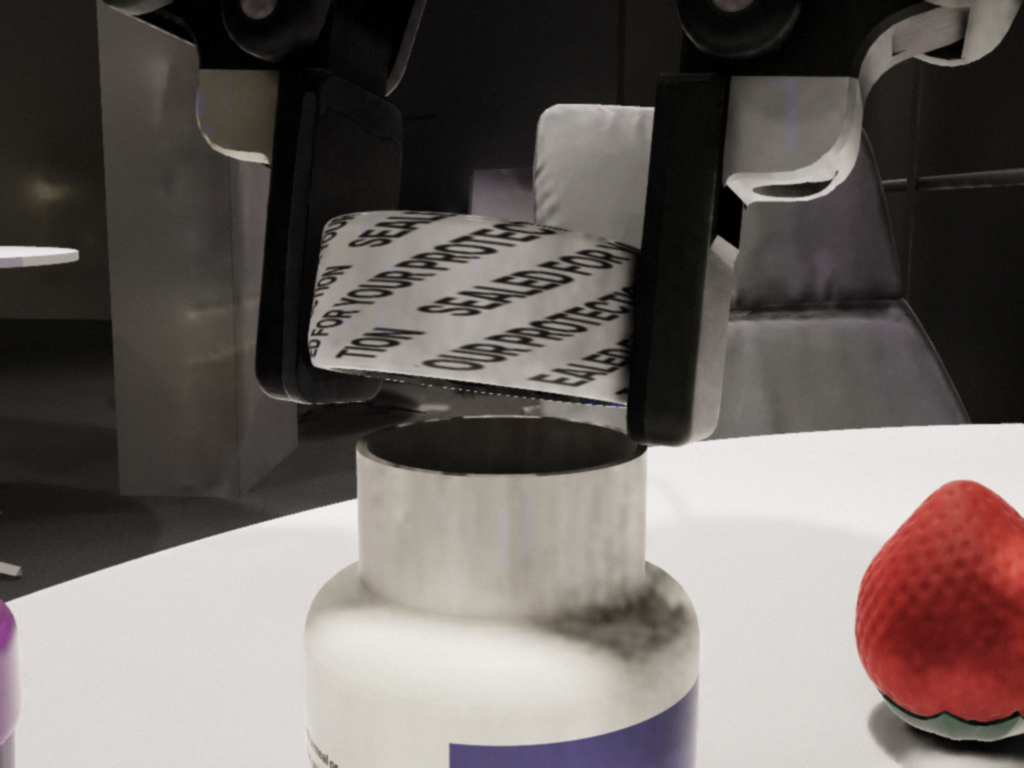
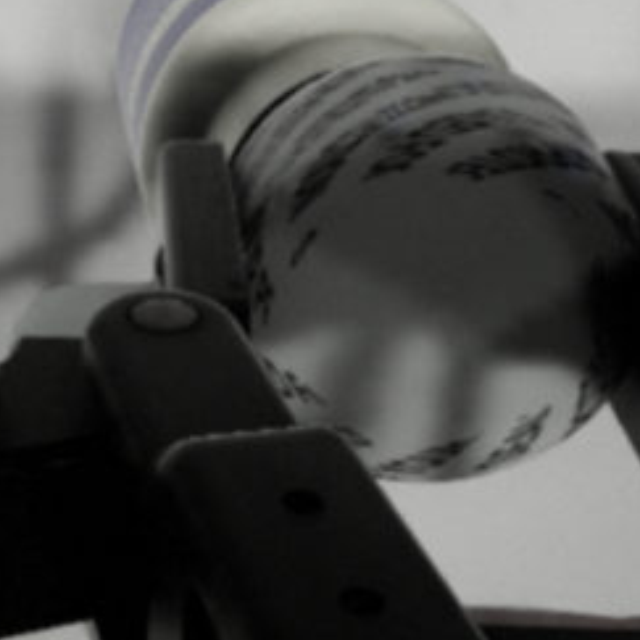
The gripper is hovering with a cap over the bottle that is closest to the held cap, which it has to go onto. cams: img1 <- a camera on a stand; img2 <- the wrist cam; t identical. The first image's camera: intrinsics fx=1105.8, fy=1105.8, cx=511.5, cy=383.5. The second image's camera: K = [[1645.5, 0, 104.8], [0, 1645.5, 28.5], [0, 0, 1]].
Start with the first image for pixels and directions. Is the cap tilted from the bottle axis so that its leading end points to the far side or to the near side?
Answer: Near side
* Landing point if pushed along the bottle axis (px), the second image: (395, 205)
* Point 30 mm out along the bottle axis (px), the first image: (502, 178)
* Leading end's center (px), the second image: (409, 224)
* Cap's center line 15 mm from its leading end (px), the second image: (435, 306)
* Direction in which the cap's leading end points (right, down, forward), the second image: [0.01, -0.40, 0.92]
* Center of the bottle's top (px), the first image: (502, 442)
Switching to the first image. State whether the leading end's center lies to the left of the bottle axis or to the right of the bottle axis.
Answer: Left
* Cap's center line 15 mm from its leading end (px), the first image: (496, 258)
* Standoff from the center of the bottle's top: 6 mm
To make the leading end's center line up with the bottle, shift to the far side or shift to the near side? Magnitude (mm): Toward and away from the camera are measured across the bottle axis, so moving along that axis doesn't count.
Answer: 0 mm
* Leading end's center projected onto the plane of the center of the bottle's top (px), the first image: (480, 443)
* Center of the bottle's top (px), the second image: (374, 218)
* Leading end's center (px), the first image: (479, 388)
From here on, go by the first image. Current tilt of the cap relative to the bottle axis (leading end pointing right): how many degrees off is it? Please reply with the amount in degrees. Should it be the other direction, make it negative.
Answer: -7
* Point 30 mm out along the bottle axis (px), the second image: (445, 320)
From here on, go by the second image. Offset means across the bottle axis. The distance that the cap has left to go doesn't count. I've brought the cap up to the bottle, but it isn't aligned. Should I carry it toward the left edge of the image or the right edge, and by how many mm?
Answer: The left edge, 2 mm
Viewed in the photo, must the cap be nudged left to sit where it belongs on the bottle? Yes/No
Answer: Yes
